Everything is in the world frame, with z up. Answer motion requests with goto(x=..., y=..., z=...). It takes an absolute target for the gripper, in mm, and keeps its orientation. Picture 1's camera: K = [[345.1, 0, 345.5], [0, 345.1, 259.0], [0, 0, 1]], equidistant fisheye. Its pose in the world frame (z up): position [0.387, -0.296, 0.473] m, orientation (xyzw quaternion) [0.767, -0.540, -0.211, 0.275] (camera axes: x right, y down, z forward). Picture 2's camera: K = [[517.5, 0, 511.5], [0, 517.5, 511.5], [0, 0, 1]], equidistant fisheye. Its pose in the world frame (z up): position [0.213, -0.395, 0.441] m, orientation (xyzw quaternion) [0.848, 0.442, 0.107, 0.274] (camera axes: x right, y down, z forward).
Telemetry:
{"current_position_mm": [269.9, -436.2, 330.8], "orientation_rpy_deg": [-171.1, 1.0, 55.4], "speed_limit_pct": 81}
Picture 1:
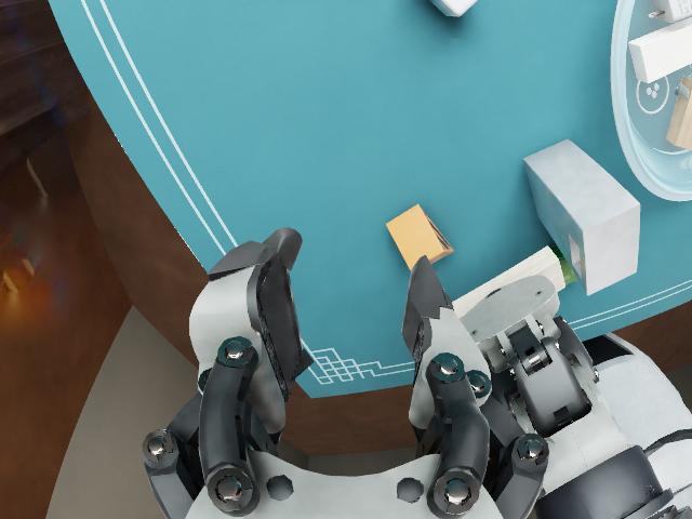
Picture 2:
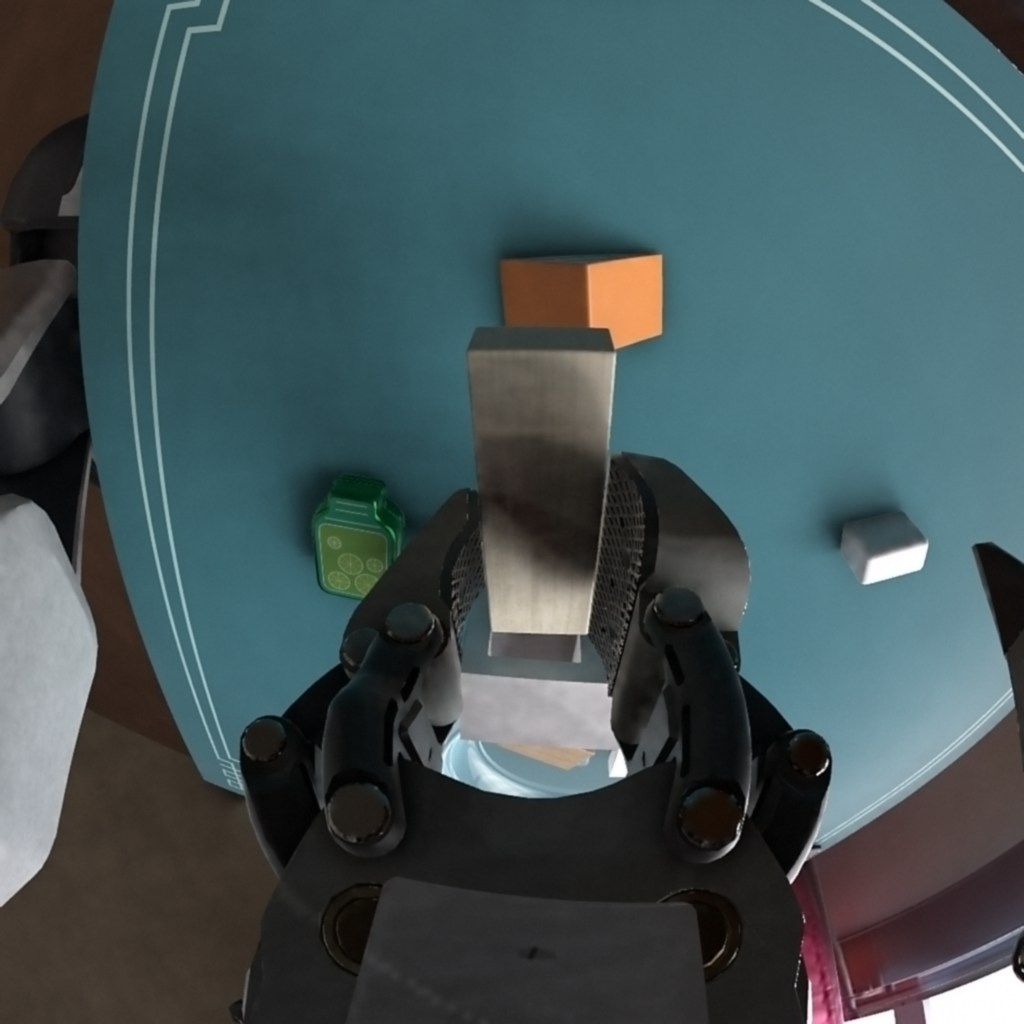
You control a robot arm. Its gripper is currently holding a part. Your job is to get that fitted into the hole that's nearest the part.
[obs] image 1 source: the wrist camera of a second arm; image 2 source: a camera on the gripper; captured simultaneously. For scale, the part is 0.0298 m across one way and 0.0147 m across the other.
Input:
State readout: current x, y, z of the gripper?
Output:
[269.9, -436.2, 330.8]
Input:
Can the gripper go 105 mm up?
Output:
goto(x=269.9, y=-436.2, z=435.8)
